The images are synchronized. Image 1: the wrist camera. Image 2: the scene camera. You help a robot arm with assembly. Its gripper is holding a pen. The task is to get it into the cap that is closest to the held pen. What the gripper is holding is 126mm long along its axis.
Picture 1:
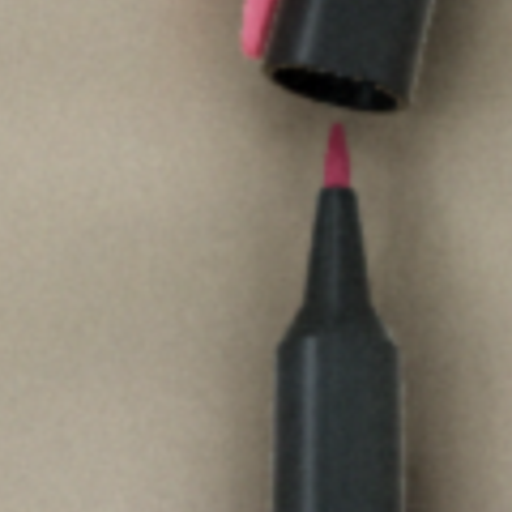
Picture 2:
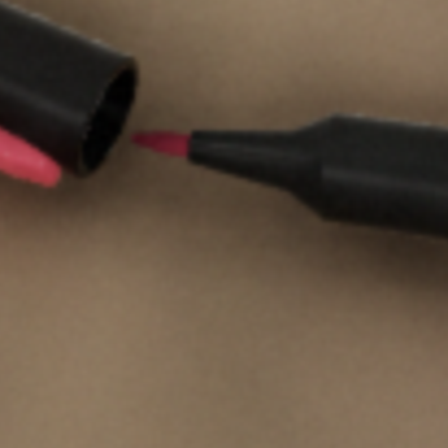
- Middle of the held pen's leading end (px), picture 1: [337, 122]
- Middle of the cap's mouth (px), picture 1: [334, 90]
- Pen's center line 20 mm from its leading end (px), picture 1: [337, 418]
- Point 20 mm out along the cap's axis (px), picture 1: [264, 385]
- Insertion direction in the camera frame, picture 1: [0.24, -0.90, 0.37]
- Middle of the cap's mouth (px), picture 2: [108, 118]
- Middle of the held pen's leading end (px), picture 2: [130, 137]
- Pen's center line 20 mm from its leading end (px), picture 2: [386, 174]
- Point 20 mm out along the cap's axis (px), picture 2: [346, 226]
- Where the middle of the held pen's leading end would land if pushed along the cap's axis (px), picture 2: [112, 129]
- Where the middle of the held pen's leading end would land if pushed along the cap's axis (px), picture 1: [342, 99]

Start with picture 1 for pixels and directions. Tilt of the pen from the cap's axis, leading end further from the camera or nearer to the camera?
Further

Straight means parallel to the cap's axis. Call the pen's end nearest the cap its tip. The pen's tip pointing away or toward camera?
away

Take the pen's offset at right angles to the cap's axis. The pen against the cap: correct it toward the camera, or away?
toward the camera

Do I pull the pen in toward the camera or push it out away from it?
Pull it in toward the camera, 2.0 mm.

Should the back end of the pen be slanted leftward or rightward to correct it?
It should be slanted leftward.

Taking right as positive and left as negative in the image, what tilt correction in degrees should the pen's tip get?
12°

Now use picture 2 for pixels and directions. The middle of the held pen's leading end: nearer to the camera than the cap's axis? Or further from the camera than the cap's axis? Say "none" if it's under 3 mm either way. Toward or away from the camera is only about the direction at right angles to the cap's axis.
none

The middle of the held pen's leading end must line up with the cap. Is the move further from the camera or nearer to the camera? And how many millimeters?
Nearer, 2.0 mm
